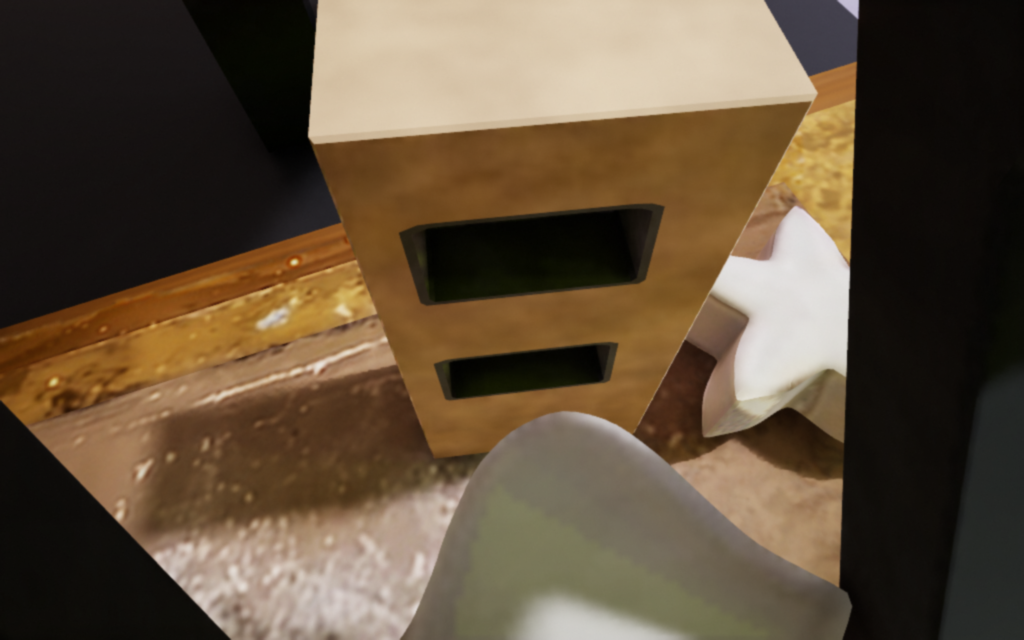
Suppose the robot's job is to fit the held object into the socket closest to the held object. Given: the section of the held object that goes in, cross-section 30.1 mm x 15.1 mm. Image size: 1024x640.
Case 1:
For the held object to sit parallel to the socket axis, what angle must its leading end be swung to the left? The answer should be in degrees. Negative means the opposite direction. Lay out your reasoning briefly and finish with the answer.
Leading end at (566, 429)
20 mm back along its center line: (597, 619)
If it were straight, that would be at (600, 619)
The difference has a component of 2.4 px to the left
At about 10.02 px/mm, that's 2.4 / 10.02 = 0.2 mm
Its tail end leans asin(0.2 / 20) = 1° that way, so its leading end points to the right
So: +1
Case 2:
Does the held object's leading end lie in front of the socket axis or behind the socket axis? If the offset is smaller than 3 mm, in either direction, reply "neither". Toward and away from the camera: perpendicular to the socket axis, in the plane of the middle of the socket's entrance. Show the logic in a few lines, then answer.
Leading end at (566, 429), socket at (534, 258)
Gap along the axis ≈ 26.1 mm
Pushed straight in, it lands at (534, 251)
Its miss has a component of 6.7 px toward the viewer
Scale that way ≈ 4.19 px/mm
Offset = 6.7 / 4.19 = 1.6 mm
So: neither
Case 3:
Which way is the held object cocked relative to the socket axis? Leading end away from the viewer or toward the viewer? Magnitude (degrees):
0°
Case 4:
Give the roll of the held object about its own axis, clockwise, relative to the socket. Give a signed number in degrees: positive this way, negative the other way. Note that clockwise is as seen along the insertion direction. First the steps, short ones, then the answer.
Across its leading end, its midline runs from (525, 437) to (608, 420)
Matched to the socket, that would run from (523, 433) to (608, 424)
So it's rolled about 16° anticlockwise
So: -16
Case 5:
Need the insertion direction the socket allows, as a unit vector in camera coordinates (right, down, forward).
[-0.12, -0.86, 0.50]
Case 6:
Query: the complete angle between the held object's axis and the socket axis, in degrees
1°
